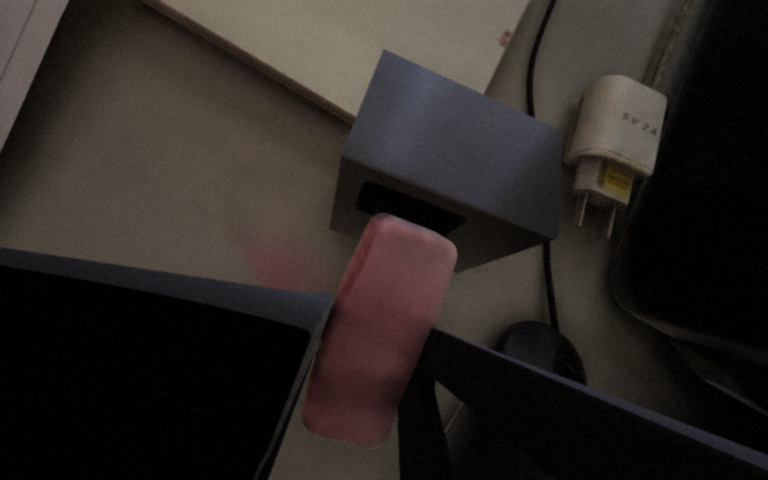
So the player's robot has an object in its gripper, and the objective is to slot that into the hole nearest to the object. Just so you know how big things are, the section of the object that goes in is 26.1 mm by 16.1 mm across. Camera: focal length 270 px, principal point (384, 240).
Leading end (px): (415, 224)
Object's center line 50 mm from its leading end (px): (351, 388)
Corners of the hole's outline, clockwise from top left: (364, 178), (470, 218), (439, 239), (353, 208)
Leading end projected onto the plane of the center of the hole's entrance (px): (419, 208)
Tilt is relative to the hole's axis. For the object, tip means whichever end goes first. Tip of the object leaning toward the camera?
Yes
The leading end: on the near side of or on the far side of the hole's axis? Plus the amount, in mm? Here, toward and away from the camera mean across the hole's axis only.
Near side, 4.5 mm
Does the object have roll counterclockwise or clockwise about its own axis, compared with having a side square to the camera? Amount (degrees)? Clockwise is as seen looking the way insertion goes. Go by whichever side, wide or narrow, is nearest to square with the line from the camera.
Clockwise, 14.2°
